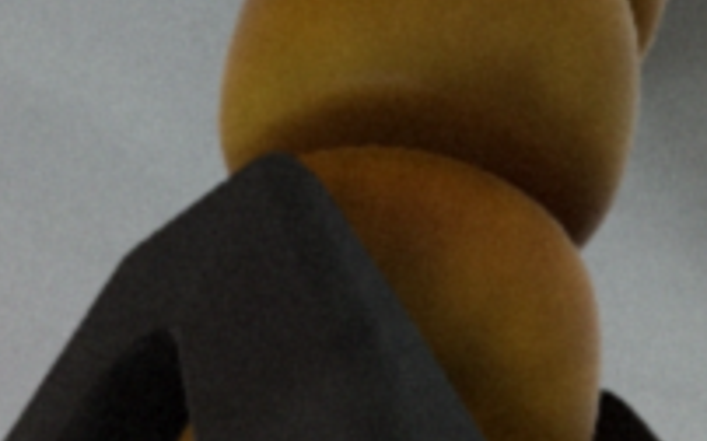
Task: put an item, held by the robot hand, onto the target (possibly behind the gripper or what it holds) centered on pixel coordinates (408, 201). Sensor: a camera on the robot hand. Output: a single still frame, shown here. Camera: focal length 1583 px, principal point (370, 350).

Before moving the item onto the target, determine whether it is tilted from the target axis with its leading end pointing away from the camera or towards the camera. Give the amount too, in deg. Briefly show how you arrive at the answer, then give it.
Leading end at (404, 261)
10 mm back along its center line: (379, 378)
If it were straight, that would be at (379, 384)
The difference has a component of 4.9 px towards the camera
At about 7.57 px/mm, that's 4.9 / 7.57 = 0.6 mm
Its rear end leans asin(0.6 / 10) = 3° that way, so its leading end points away from the camera
Answer: away, 3 degrees
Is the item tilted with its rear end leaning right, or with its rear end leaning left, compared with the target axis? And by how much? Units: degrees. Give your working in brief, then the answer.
Leading end at (404, 261)
10 mm back along its center line: (379, 378)
If it were straight, that would be at (379, 384)
The difference has a component of 1.7 px left
At about 15.16 px/mm, that's 1.7 / 15.16 = 0.1 mm
Its rear end leans asin(0.1 / 10) = 1° that way, so its leading end points right
Answer: left, 1 degree
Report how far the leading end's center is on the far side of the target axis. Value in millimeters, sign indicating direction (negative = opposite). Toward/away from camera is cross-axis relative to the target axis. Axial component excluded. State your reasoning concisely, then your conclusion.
Leading end at (404, 261), target at (408, 201)
Gap along the axis ≈ 1.1 mm
Pushed straight on, it lands at (406, 249)
Its miss has a component of 46.7 px away from the camera
Scale that way ≈ 8.57 px/mm
Offset = 46.7 / 8.57 = 5.4 mm
Answer: 5.4
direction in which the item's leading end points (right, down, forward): [0.18, -0.80, 0.57]
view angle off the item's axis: 52 degrees
